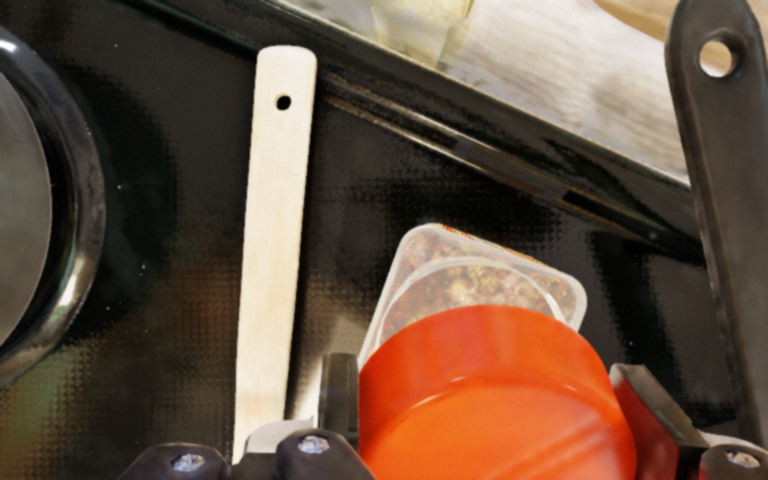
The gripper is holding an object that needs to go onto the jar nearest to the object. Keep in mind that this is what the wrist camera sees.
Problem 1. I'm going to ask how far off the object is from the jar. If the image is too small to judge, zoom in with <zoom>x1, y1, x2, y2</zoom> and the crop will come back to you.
<zoom>200, 20, 660, 480</zoom>
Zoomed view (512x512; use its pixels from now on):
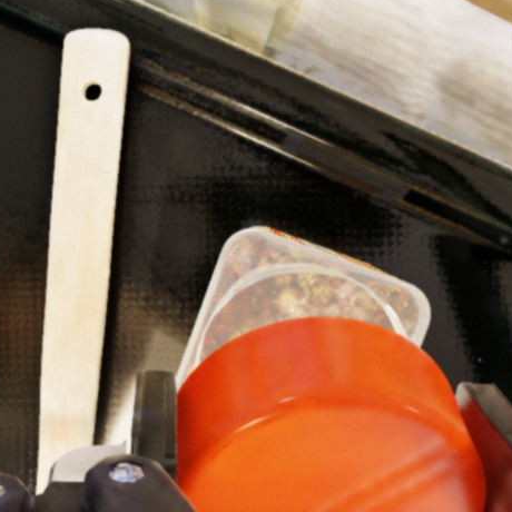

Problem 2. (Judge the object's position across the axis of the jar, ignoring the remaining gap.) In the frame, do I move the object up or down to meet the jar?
up

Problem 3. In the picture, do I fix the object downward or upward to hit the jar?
Fix it upward in the picture.

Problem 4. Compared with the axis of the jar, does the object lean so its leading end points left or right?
Left

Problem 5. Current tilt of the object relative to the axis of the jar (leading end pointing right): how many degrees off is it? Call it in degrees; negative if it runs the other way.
-5

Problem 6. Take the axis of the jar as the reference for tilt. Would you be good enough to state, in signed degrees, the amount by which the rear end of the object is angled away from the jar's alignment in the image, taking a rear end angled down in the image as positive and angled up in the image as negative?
+25°

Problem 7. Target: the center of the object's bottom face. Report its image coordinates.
(310, 438)

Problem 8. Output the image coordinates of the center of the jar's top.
(304, 384)

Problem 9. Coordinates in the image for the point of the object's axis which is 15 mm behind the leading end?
(322, 494)

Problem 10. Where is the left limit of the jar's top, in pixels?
(191, 383)

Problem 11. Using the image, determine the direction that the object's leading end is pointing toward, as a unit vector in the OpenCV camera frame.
[-0.03, -0.46, 0.89]

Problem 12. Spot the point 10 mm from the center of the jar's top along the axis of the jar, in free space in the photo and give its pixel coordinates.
(307, 394)

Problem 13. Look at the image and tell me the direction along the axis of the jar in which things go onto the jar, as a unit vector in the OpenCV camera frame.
[0.06, -0.04, 1.00]

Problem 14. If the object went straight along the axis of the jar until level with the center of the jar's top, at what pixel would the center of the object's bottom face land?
(303, 408)

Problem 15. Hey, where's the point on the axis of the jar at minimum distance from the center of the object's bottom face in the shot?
(311, 411)

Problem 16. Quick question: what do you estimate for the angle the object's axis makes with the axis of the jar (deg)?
26 deg
